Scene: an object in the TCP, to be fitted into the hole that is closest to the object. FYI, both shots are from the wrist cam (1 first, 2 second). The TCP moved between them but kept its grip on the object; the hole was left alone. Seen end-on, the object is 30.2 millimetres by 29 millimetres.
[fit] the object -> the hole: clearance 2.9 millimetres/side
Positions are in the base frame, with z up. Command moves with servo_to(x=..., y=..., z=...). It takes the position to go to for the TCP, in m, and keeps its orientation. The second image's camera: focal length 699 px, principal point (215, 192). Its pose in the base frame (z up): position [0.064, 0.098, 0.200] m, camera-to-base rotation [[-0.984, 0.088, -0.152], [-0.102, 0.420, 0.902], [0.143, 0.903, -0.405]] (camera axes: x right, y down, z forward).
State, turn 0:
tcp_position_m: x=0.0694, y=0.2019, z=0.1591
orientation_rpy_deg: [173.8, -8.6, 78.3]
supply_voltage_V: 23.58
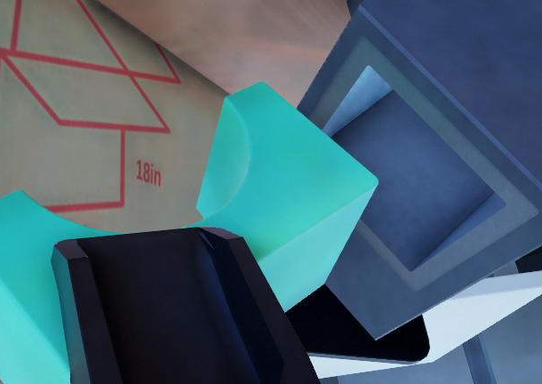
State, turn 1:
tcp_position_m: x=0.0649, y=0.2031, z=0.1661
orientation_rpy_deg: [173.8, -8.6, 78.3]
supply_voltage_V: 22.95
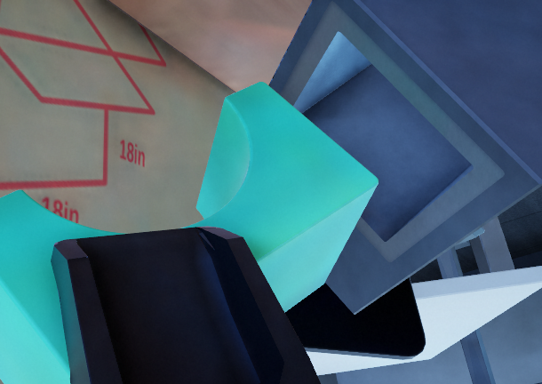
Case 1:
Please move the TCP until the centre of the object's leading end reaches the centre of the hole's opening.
servo_to(x=0.0482, y=0.2066, z=0.1573)
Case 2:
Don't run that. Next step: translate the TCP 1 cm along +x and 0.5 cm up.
servo_to(x=0.0749, y=0.2031, z=0.1711)
